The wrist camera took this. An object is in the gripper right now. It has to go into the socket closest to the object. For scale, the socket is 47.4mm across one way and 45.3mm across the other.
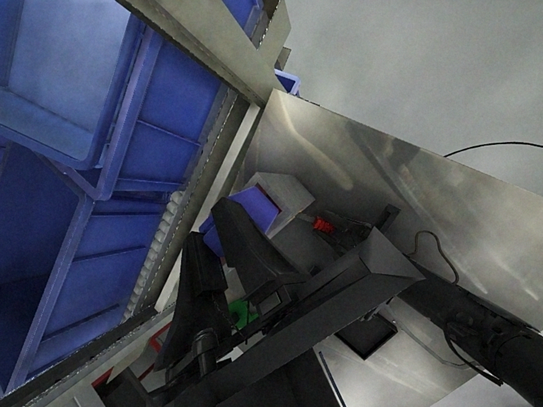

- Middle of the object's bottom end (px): (254, 210)
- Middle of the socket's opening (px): (256, 209)
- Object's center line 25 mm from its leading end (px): (247, 216)
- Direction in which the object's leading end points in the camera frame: [0.20, -0.21, 0.96]
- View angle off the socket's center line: 29°
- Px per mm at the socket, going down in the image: 0.8
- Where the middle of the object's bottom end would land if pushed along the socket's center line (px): (256, 209)

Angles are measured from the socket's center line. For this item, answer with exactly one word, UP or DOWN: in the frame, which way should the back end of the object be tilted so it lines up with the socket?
UP

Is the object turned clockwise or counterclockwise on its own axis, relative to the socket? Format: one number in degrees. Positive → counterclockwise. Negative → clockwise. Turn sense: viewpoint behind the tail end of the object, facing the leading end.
0

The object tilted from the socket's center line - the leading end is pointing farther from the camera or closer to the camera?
Farther

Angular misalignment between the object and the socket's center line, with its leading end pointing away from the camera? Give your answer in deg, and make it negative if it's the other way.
9
